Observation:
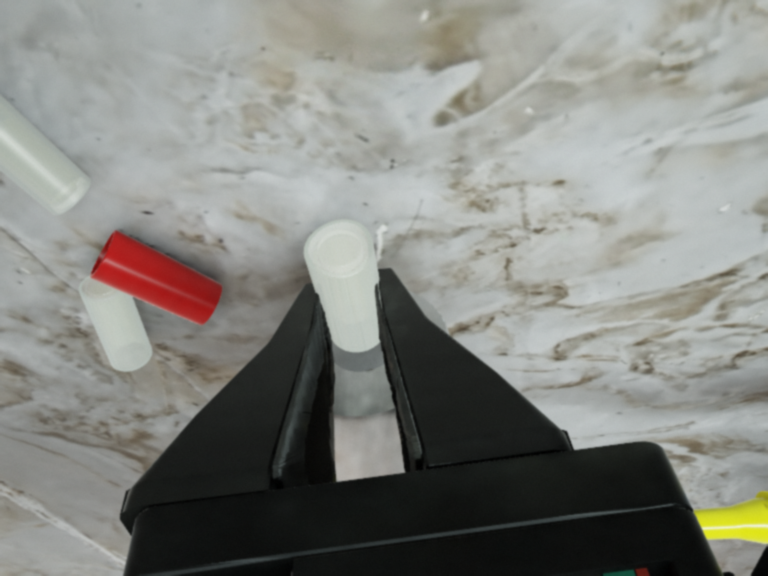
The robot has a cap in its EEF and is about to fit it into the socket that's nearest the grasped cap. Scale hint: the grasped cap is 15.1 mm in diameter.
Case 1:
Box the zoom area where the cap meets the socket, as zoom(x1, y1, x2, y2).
zoom(220, 130, 470, 380)
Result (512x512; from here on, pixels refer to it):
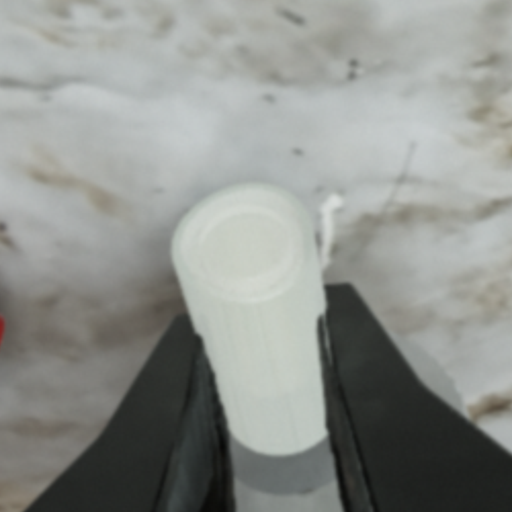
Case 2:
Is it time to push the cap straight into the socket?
No. Tilt the cap's rear end 15.7° further from the camera, pivoting on its leading end. Then slide it straight in.
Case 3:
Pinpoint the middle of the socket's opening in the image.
[292, 439]
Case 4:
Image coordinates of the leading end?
[281, 400]
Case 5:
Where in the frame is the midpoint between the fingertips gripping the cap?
[271, 345]
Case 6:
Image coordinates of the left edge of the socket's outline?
[224, 455]
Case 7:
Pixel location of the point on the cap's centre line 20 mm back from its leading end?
[262, 320]
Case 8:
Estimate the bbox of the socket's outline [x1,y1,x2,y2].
[223, 387, 362, 495]
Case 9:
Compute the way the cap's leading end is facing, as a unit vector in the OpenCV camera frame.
[0.07, 0.50, 0.86]
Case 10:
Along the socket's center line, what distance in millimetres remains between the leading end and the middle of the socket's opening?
7.6 mm
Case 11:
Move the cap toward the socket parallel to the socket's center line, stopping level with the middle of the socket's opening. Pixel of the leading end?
[291, 440]
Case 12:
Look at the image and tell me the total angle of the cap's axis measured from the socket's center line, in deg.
15.7
